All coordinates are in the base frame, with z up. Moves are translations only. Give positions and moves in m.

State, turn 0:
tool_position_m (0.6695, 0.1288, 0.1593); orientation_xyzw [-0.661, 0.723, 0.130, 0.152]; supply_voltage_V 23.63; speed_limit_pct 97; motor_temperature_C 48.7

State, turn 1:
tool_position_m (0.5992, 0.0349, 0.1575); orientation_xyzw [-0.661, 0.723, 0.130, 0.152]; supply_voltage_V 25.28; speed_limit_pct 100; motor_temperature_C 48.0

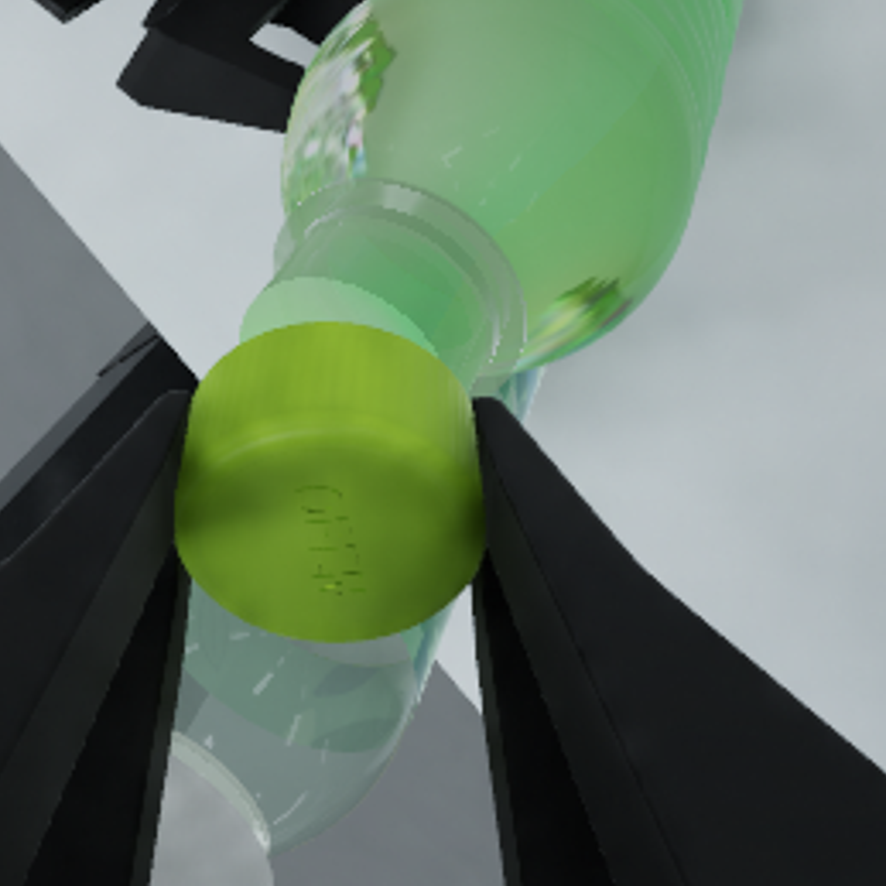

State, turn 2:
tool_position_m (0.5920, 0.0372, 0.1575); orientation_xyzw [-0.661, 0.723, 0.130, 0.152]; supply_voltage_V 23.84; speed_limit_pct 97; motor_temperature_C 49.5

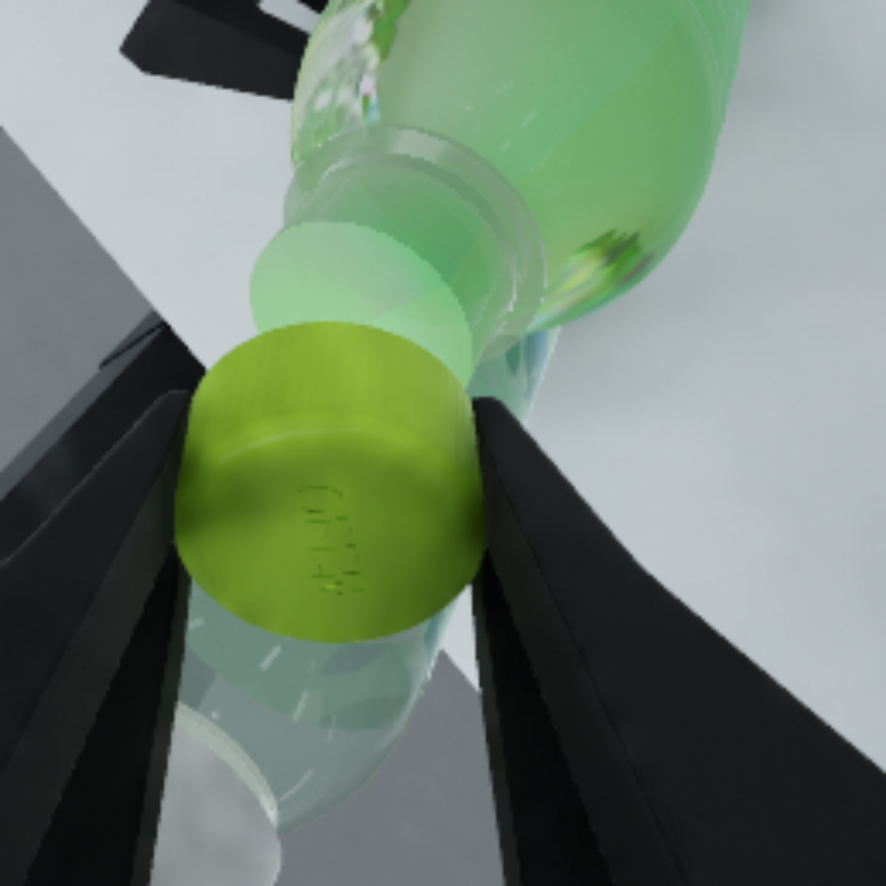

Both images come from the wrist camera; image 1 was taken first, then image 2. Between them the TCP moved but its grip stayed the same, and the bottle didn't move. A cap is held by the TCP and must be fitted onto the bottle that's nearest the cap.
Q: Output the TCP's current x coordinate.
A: 0.5920 m
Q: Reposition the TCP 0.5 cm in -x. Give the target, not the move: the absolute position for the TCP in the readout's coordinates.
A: (0.5870, 0.0372, 0.1575)
